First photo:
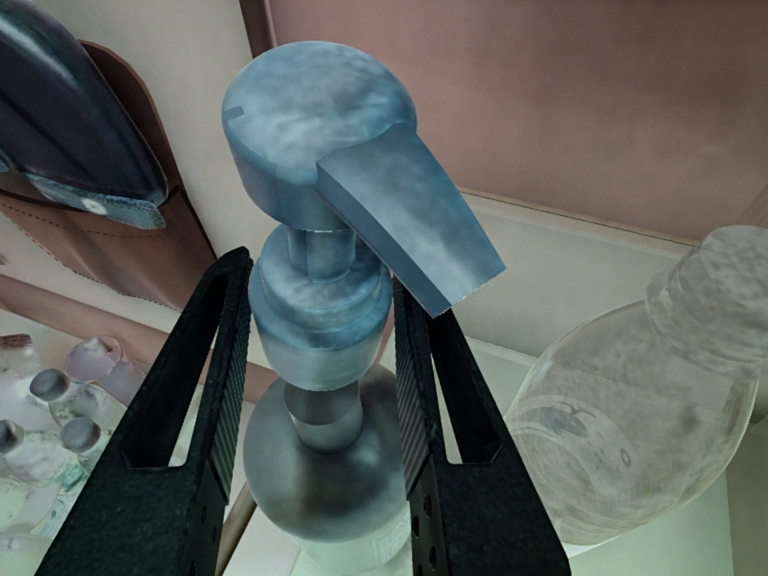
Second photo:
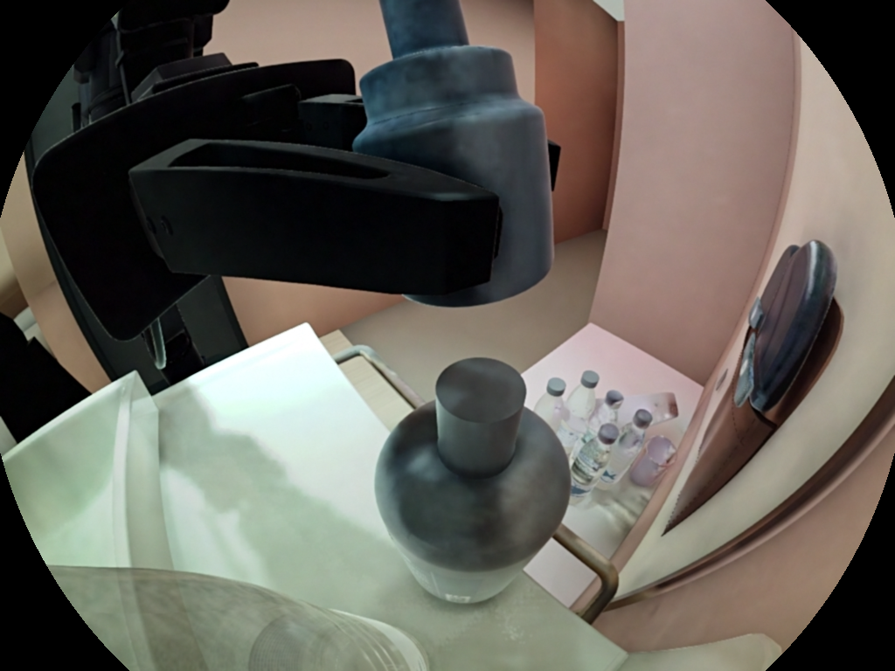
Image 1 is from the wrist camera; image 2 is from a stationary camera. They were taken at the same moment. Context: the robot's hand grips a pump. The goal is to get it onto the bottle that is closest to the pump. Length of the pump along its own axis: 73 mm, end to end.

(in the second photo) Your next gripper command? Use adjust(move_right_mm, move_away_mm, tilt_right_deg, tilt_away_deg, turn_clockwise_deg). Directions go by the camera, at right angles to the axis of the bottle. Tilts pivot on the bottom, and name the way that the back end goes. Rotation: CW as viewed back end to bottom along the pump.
adjust(3.2, 3.7, 9, 4, 0)

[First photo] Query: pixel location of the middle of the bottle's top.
(321, 389)

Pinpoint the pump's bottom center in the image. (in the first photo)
(322, 335)

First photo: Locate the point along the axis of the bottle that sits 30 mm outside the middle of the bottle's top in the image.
(307, 341)

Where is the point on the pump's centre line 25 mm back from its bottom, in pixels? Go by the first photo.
(322, 285)

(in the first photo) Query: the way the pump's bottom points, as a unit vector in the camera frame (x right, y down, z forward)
[-0.12, 0.50, 0.86]

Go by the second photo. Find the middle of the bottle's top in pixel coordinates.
(481, 386)

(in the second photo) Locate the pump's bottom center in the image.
(472, 263)

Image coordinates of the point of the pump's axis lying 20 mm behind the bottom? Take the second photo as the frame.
(452, 154)

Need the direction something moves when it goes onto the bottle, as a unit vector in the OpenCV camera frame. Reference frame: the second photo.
[0.02, 0.80, 0.59]

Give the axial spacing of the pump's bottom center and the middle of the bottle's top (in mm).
35.4

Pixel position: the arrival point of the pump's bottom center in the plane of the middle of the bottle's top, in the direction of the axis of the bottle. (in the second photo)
(468, 396)

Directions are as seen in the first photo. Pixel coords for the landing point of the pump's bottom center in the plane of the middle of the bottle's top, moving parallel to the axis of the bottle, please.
(335, 393)

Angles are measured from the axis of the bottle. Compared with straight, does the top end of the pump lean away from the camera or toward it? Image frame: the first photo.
toward
